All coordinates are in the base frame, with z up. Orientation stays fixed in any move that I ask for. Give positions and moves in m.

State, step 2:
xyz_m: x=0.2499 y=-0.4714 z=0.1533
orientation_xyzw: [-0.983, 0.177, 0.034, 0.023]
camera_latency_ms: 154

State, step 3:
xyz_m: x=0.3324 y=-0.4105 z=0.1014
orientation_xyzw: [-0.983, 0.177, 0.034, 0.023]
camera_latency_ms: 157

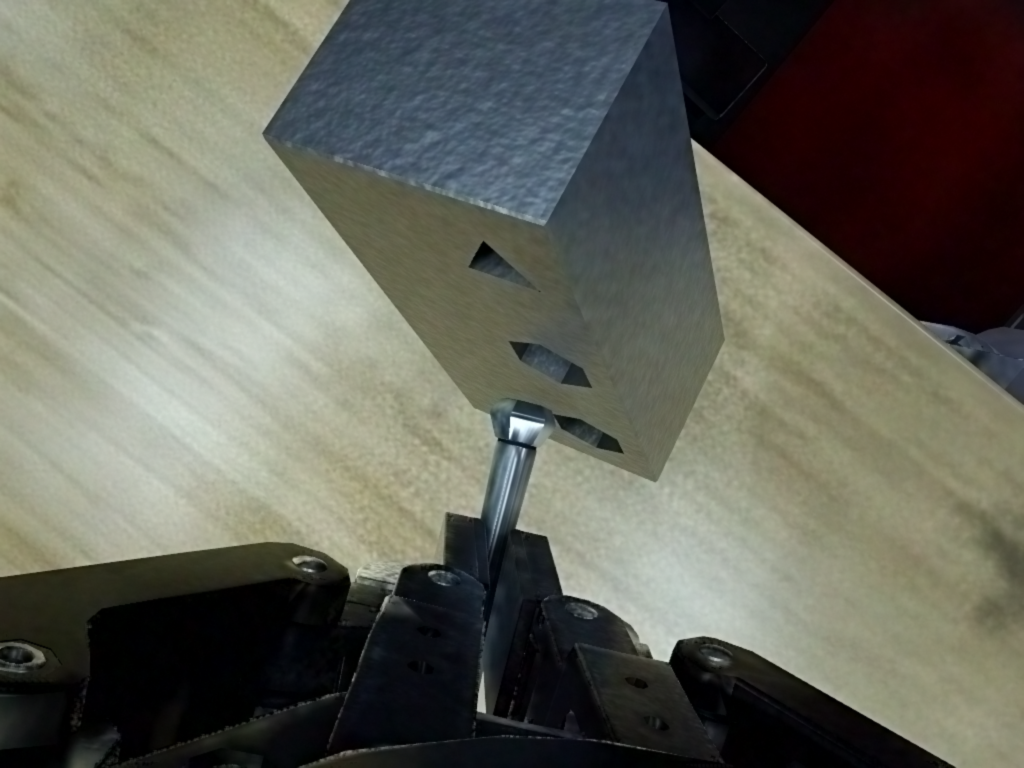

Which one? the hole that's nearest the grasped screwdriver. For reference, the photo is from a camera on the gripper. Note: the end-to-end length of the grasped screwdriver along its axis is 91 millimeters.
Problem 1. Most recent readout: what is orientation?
[-0.983, 0.177, 0.034, 0.023]
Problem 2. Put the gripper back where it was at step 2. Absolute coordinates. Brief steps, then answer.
Now at x=0.3324 y=-0.4105 z=0.1014
Move by x=-0.0825 y=-0.0609 z=0.0519
x: 0.3324 - 0.0825 = 0.2499
y: -0.4105 - 0.0609 = -0.4714
z: 0.1014 + 0.0519 = 0.1533
Final answer: x=0.2499 y=-0.4714 z=0.1533
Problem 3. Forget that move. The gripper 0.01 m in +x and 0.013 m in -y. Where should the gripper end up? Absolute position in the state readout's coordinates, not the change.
x=0.3424 y=-0.4235 z=0.1014
